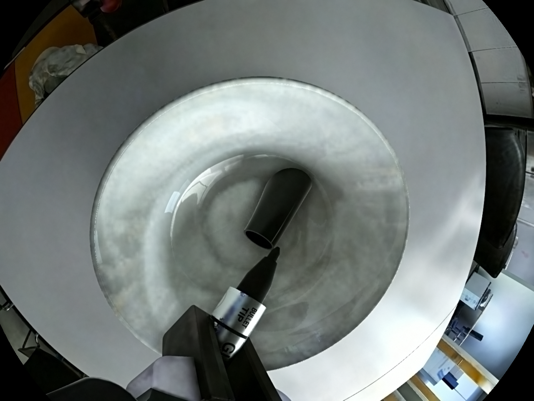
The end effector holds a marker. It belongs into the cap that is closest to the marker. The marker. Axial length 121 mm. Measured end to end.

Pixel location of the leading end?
(278, 247)
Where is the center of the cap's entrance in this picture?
(258, 240)
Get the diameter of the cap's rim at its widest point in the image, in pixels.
30
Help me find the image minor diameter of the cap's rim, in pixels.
10
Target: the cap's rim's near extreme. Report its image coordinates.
(260, 235)
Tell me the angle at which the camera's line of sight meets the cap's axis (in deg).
71.5
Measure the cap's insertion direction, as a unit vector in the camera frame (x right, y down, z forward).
[0.48, -0.73, 0.49]
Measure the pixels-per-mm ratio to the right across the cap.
2.3
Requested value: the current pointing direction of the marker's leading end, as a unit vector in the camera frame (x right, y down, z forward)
[0.49, -0.70, 0.53]
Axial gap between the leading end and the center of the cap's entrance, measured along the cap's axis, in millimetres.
0.9 mm
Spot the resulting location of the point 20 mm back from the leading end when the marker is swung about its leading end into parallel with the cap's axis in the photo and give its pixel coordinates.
(253, 290)
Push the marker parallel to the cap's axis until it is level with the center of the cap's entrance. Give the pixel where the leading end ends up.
(279, 245)
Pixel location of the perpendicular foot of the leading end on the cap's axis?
(257, 241)
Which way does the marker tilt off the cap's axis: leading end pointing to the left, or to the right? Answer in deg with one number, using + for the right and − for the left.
1.0
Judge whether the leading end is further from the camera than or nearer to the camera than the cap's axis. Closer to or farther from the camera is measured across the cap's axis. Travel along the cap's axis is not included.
nearer
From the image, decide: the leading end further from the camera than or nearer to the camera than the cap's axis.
nearer
